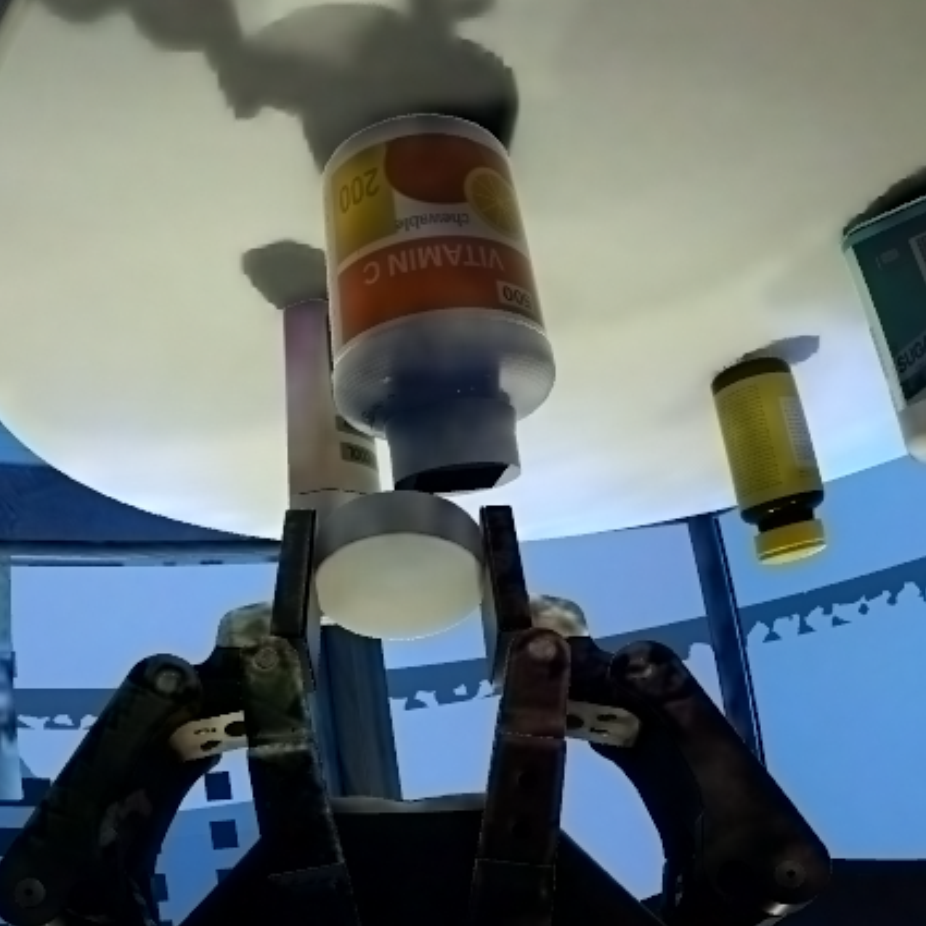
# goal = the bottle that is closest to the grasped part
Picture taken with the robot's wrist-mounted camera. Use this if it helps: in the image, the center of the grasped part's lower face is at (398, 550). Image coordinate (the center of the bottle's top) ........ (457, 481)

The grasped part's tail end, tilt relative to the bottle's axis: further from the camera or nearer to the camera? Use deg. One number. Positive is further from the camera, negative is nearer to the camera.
-32
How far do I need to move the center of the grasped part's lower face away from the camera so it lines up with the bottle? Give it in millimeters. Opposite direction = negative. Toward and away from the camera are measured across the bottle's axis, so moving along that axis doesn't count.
1
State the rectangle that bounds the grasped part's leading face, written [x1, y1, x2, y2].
[314, 490, 482, 601]
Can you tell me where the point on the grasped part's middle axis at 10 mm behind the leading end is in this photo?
(399, 583)
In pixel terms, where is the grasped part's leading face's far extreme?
(405, 601)
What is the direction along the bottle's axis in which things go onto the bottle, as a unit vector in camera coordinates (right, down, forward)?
[-0.11, -0.92, 0.38]
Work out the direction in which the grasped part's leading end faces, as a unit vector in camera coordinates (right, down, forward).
[-0.04, -0.57, 0.82]
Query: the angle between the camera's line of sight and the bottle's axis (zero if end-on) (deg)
76°
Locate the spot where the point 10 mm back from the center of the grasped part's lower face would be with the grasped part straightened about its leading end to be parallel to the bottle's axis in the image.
(403, 592)
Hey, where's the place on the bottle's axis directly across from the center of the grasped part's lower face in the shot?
(465, 543)
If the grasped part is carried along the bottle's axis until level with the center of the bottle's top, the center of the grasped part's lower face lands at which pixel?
(391, 487)
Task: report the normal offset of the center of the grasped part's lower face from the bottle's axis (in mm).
16 mm
